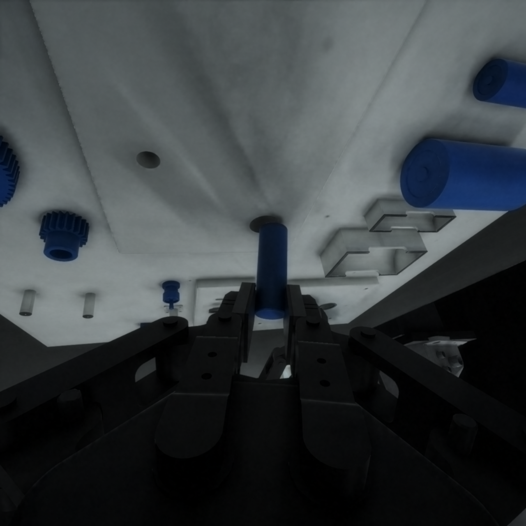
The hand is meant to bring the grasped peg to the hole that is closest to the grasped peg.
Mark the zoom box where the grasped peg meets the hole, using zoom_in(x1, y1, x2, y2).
zoom_in(160, 160, 330, 330)
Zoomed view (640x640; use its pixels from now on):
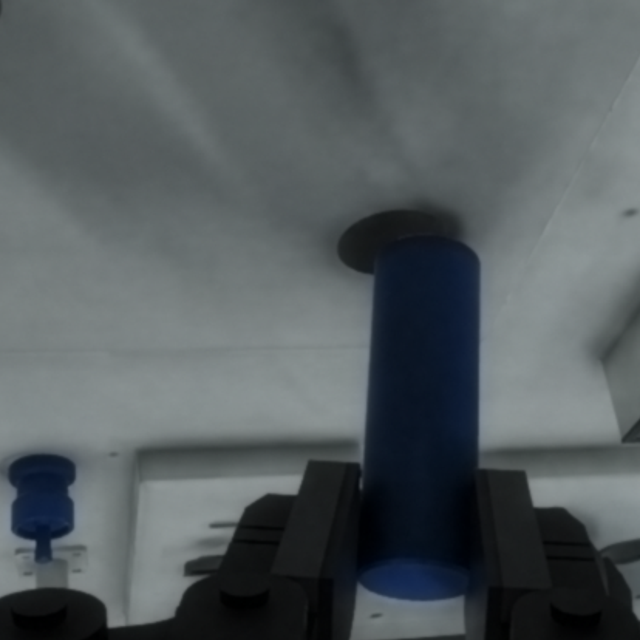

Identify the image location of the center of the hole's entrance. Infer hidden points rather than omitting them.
[392, 244]

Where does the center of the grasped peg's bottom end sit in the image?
[427, 262]

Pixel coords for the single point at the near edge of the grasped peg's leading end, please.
[423, 231]

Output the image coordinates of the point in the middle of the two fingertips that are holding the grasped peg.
[412, 555]

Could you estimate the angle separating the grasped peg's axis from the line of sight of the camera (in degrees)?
56

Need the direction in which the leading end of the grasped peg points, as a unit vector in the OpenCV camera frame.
[0.05, -0.88, 0.46]

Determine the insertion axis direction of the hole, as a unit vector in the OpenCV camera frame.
[-0.14, -0.88, 0.46]

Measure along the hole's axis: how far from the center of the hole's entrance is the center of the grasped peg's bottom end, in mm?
4 mm

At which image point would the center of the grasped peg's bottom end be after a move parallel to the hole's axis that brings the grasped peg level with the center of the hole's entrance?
[423, 240]

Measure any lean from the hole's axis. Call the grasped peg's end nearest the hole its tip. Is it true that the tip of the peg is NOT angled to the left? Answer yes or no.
yes

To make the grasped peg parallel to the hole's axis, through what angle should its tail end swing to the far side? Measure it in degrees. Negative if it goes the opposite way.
1
